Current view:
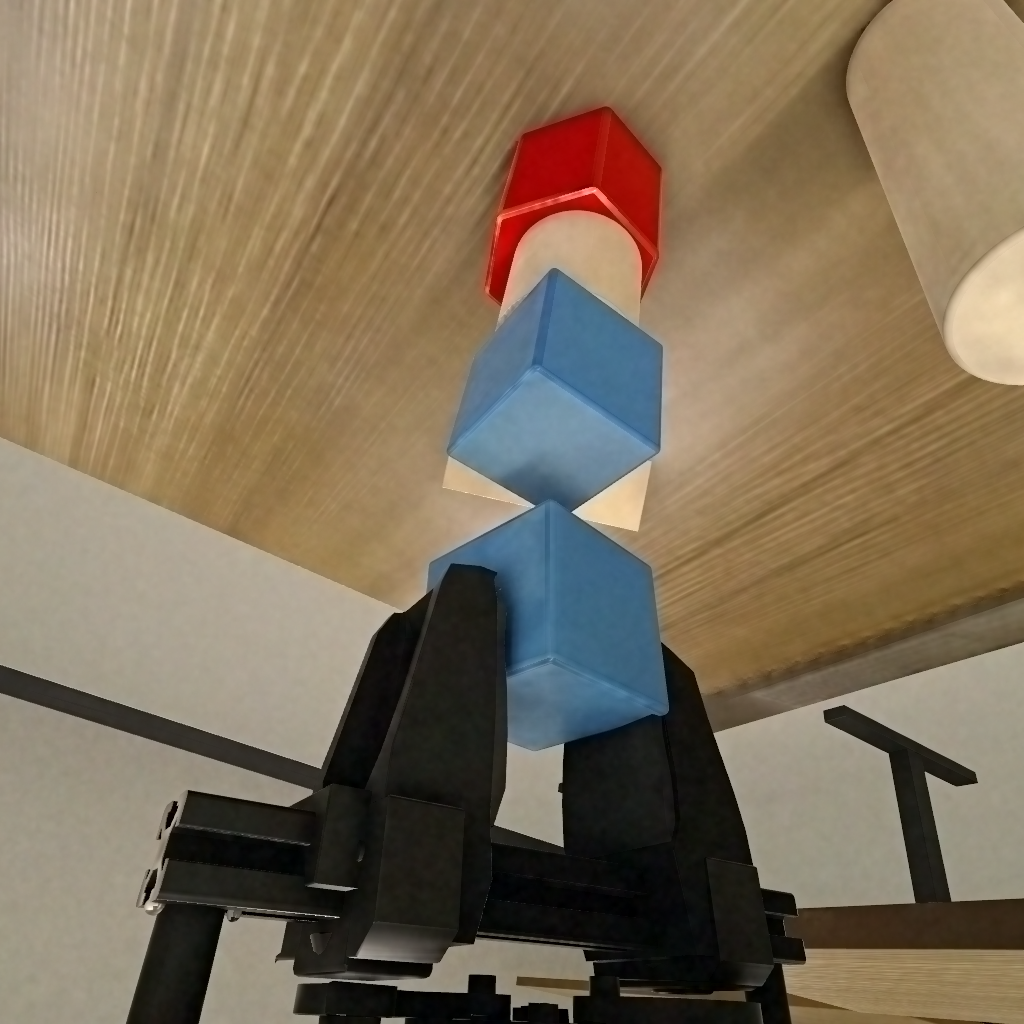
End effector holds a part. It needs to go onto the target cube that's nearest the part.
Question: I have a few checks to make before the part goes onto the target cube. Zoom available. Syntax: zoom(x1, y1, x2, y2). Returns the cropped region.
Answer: zoom(280, 270, 750, 740)
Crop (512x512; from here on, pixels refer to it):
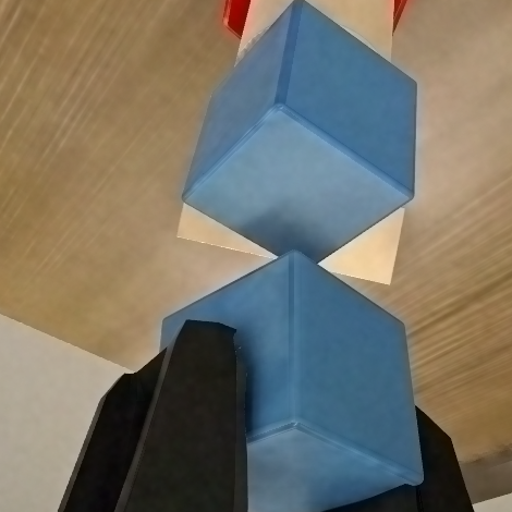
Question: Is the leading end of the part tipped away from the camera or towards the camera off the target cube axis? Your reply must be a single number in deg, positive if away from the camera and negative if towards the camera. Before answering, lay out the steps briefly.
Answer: If it were straight, the part would be seen about 57° from end-on
It's seen about 58° from end-on
Its tail end leans 58 - 57 = 1° away from the camera, so its leading end points towards the camera
Answer: -1
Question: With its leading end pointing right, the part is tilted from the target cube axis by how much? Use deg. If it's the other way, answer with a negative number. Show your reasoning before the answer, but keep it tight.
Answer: Leading end at (283, 319)
20 mm back along its center line: (284, 428)
If it were straight, that would be at (267, 426)
The difference has a component of 16.8 px right
At about 6.44 px/mm, that's 16.8 / 6.44 = 2.6 mm
Its tail end leans asin(2.6 / 20) = 7° that way, so its leading end points left
Answer: -7
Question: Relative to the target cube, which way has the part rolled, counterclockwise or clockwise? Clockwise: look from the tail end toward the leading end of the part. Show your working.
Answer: Across its leading end, its midline runs from (221, 349) to (354, 285)
Matched to the target cube, that would run from (233, 354) to (342, 278)
So it's rolled about 11° clockwise
Answer: clockwise
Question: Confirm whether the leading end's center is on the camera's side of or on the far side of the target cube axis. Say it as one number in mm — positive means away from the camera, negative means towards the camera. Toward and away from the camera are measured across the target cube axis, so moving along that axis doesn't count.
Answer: 17.0
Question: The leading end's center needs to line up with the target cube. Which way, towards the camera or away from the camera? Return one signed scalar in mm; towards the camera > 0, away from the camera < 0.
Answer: 17.0
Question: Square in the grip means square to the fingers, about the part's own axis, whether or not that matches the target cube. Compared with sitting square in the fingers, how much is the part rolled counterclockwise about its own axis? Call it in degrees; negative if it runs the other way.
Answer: -11
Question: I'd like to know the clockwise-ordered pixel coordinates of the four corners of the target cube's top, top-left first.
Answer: (175, 201), (277, 102), (420, 198), (305, 275)
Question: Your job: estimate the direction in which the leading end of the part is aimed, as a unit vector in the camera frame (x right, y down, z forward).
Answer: [0.02, -0.81, 0.59]
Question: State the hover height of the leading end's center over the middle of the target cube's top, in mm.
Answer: 12.3 mm
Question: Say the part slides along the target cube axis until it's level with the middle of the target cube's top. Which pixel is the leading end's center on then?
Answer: (292, 263)
